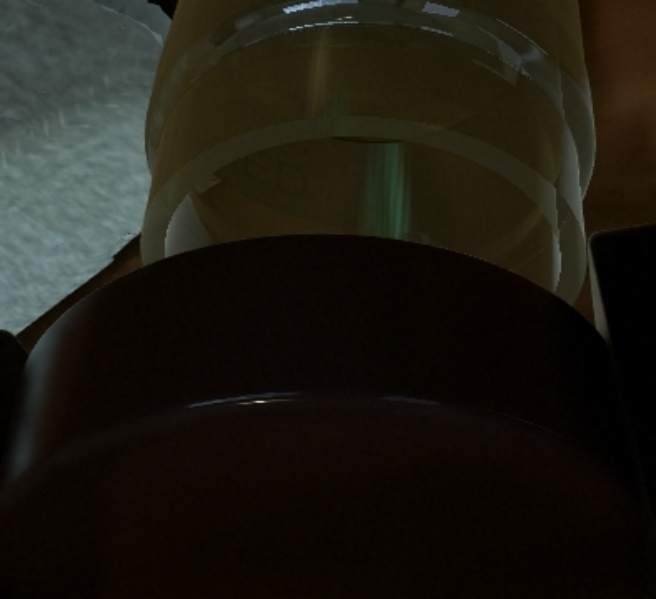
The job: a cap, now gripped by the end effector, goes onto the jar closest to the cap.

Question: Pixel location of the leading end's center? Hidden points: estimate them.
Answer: (320, 441)
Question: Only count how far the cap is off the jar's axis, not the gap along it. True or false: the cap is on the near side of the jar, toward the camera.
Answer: True
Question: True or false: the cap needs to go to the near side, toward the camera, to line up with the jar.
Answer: False
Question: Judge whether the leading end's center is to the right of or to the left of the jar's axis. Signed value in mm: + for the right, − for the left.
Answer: -2
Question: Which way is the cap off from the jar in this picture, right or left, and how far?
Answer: Left, 2 mm
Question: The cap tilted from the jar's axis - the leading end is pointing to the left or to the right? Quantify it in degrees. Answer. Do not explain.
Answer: Left, 4 degrees
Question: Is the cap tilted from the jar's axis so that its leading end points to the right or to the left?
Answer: Left
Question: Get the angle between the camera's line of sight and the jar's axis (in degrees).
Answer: 53 degrees
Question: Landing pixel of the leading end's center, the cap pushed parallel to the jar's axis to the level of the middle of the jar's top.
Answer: (338, 240)
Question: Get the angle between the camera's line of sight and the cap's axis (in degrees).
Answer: 57 degrees
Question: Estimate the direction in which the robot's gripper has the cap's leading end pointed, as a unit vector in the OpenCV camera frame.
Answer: [0.02, -0.75, 0.66]
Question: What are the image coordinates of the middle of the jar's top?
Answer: (359, 276)
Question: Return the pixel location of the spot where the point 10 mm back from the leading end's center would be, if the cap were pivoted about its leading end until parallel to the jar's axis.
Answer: (309, 571)
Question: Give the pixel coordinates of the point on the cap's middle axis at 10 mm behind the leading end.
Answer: (320, 566)
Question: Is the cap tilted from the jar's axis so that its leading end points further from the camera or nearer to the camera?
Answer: Further
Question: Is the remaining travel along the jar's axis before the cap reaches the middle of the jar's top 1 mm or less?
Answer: No
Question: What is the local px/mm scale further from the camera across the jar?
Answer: 6.9
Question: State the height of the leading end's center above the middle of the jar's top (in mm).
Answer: 19 mm
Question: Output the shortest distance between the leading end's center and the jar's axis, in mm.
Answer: 5 mm
